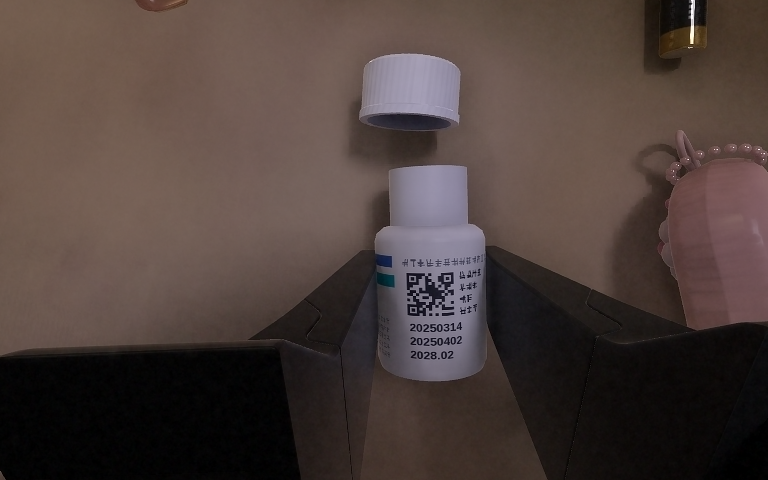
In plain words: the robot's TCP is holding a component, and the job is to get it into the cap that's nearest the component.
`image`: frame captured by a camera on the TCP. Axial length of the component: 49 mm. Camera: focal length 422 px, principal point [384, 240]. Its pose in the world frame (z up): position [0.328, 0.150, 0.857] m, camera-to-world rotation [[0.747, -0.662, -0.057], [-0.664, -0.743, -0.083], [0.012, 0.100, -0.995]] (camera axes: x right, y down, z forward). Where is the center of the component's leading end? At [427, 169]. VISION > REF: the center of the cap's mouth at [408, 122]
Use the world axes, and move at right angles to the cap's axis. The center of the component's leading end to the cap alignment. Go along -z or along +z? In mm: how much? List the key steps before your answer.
Move right ≈ -5.4 mm, along [0.71, -0.70, 0.08]
Move farther from the camera ≈ 3.1 mm, along [0.06, -0.06, -1.00]
z: -5.4 × 0.08 + 3.1 × -1.0 = -3.5 mm
Final answer: -z, 3.5 mm

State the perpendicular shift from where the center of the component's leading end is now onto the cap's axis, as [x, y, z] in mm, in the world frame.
[-3.6, 3.6, -3.6]

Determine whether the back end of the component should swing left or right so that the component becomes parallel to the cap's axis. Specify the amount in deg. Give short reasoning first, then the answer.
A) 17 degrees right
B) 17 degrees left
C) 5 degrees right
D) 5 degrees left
Leading end at [427, 169]
30 mm back along its center line: [430, 291]
If it were straight, that would be at [419, 290]
The difference has a component of 11.0 px right
At about 4.01 px/mm, that's 11.0 / 4.01 = 2.7 mm
Its back end leans asin(2.7 / 30) = 5° that way, so its leading end points left
Final answer: D

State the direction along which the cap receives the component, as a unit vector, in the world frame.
[0.71, 0.71, 0.00]

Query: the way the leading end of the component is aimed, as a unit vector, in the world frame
[0.64, 0.77, -0.03]

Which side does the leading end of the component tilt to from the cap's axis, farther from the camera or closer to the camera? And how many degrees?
Farther, 1 degree

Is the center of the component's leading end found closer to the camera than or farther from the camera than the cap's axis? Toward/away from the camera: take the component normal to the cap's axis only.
Closer

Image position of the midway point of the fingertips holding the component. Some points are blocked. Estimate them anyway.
[419, 267]

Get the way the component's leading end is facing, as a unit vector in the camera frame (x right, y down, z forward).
[-0.03, -1.00, -0.07]

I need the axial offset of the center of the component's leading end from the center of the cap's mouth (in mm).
11.5 mm

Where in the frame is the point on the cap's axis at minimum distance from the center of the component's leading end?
[405, 169]

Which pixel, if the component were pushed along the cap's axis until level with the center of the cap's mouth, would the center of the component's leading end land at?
[430, 121]
